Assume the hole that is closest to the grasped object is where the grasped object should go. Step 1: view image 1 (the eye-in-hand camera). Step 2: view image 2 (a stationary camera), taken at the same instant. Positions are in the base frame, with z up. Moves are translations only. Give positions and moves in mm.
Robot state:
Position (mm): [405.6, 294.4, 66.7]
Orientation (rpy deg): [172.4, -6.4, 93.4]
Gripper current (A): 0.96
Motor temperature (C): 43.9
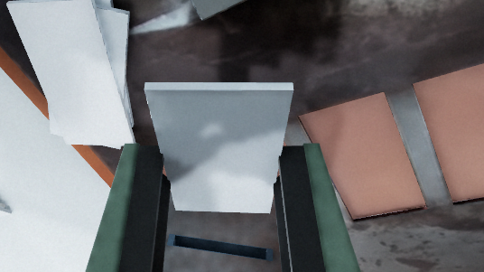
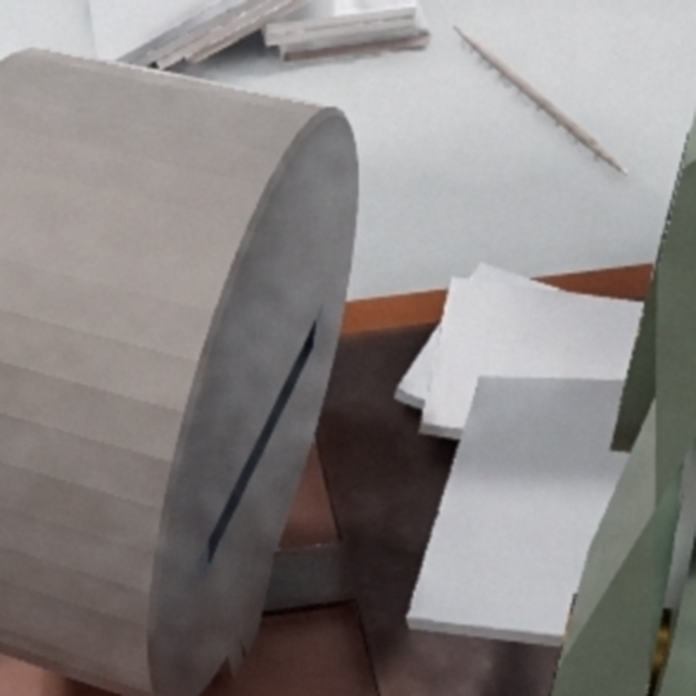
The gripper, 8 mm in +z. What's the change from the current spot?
[0.0, 0.0, 8.0]
